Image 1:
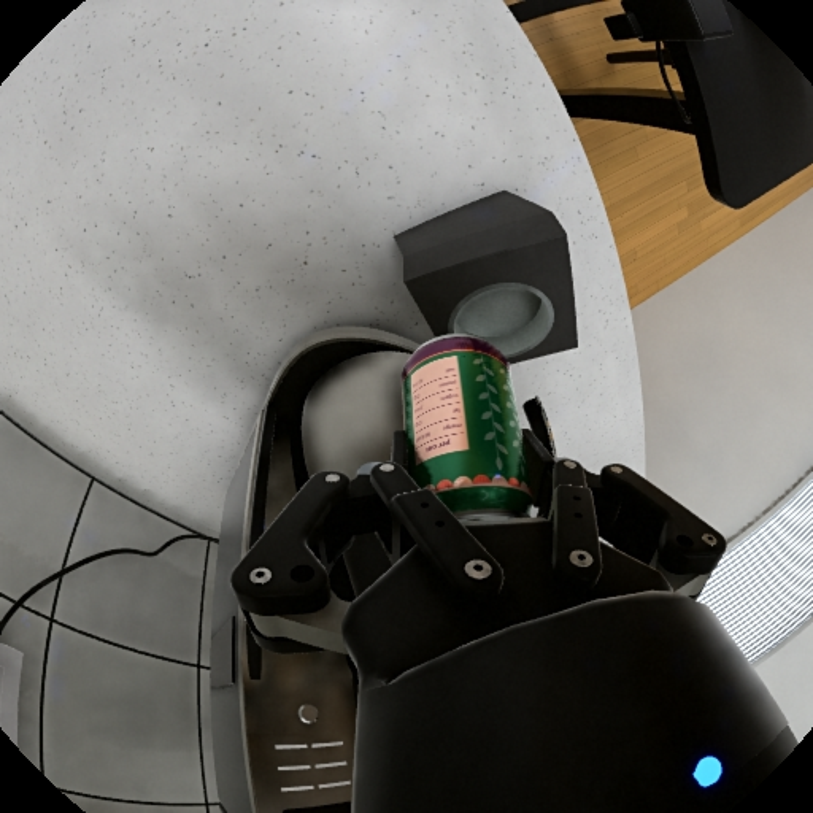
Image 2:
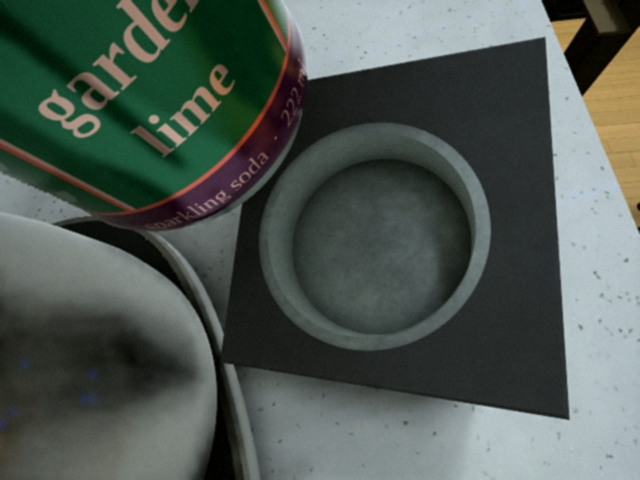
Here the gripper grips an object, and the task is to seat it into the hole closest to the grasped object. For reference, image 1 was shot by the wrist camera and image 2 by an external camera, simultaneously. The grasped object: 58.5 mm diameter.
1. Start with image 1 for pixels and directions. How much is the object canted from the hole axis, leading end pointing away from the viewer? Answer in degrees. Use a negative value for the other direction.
5.1

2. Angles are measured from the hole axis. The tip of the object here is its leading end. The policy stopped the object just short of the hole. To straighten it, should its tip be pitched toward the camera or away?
Its tip should be pitched toward the camera.

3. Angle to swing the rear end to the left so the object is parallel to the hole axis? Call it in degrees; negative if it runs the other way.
1.0

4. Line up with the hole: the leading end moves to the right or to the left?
Right

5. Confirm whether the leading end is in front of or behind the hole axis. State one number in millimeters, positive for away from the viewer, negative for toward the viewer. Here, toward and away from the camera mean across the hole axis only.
-11.5

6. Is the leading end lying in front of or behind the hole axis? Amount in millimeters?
In front, 11.5 mm
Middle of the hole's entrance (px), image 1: (502, 325)
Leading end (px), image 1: (454, 368)
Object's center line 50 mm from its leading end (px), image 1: (463, 448)
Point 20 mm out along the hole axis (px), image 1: (508, 348)
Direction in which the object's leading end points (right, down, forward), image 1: [0.00, -0.80, 0.61]
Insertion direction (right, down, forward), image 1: [-0.01, -0.85, 0.53]
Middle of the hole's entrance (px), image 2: (360, 228)
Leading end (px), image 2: (202, 125)
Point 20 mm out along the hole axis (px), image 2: (340, 207)
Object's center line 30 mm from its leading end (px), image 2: (81, 7)
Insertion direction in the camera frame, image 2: [0.35, 0.22, 0.91]
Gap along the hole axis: 36.6 mm
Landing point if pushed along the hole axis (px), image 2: (275, 183)
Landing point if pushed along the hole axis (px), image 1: (448, 321)

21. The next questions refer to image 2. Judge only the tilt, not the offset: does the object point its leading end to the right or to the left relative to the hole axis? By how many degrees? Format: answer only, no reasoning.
Left, 2.2 degrees

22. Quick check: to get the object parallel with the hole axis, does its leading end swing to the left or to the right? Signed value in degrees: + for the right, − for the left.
2.2
